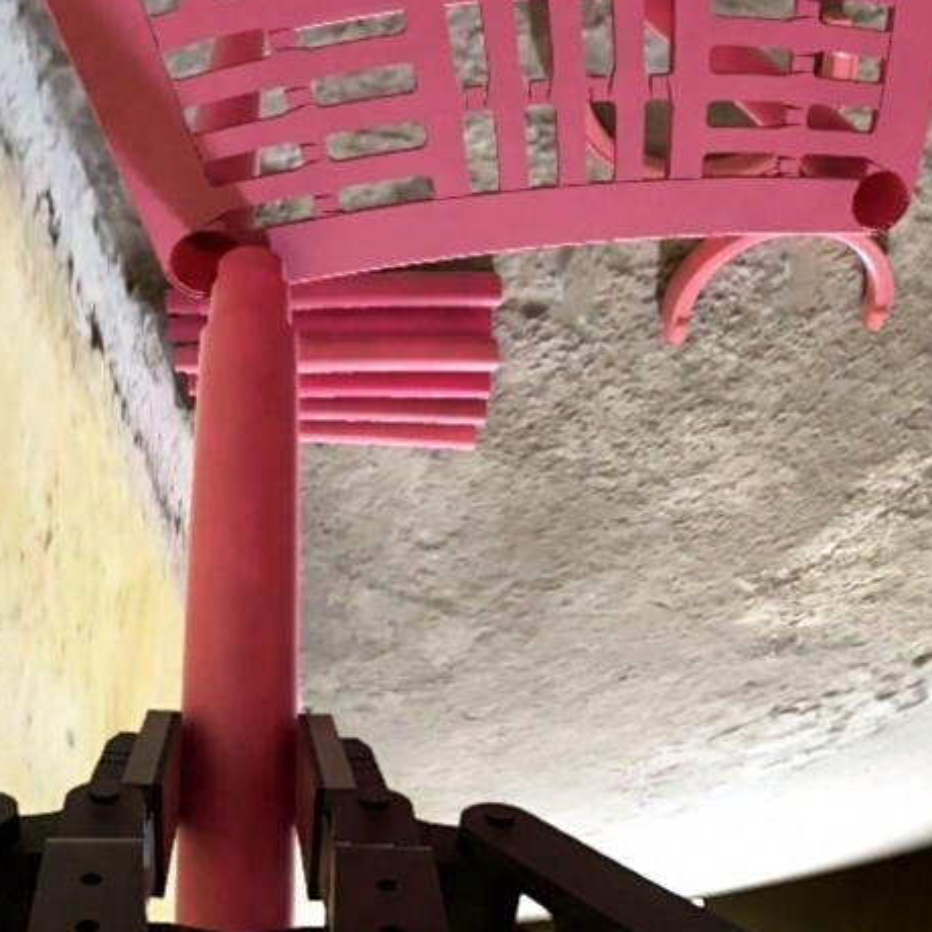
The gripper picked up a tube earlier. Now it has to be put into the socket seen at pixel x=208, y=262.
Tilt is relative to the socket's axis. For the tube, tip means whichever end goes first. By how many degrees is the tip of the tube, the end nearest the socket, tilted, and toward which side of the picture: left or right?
1.6° to the left
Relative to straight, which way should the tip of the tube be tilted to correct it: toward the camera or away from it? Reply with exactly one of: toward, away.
away
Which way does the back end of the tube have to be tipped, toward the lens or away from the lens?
Toward the lens
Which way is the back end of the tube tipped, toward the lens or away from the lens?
Away from the lens
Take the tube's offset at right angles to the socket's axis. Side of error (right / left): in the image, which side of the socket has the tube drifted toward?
Right
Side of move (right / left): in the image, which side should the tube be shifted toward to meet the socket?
Left
